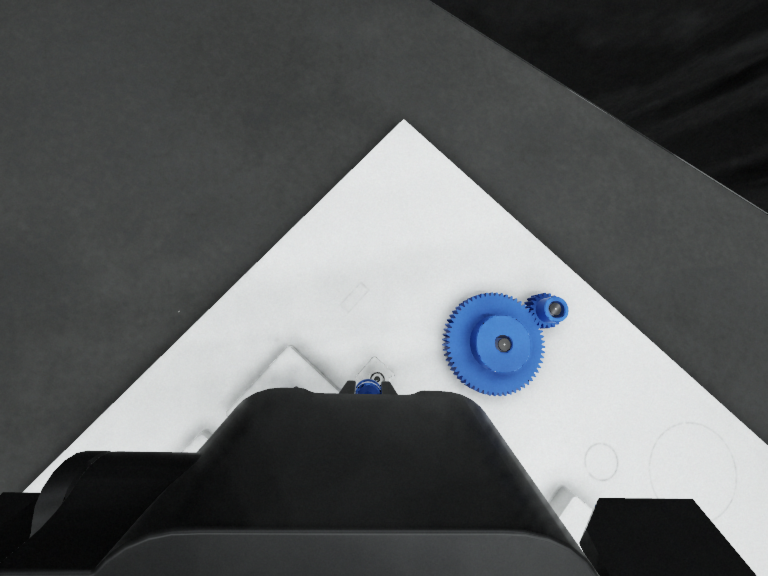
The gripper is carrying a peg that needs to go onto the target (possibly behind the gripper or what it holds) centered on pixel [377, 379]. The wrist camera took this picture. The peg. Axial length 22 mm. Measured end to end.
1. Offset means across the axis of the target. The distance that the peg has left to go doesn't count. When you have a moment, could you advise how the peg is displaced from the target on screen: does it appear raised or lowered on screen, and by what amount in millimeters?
Lowered, 4.5 mm
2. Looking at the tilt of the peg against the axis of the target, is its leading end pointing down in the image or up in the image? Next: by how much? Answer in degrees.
Hard to tell from this view: probably between 12° up and 23° down. I'd look again from closer, or from another side.
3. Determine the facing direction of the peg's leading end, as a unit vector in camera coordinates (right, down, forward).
[-0.04, 0.17, 0.99]
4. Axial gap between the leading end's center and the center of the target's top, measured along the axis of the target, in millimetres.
Can't tell exactly from nearly end-on: roughly 0 to 21 mm. A side view would help.
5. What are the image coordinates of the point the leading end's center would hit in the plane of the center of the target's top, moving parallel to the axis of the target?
(366, 388)
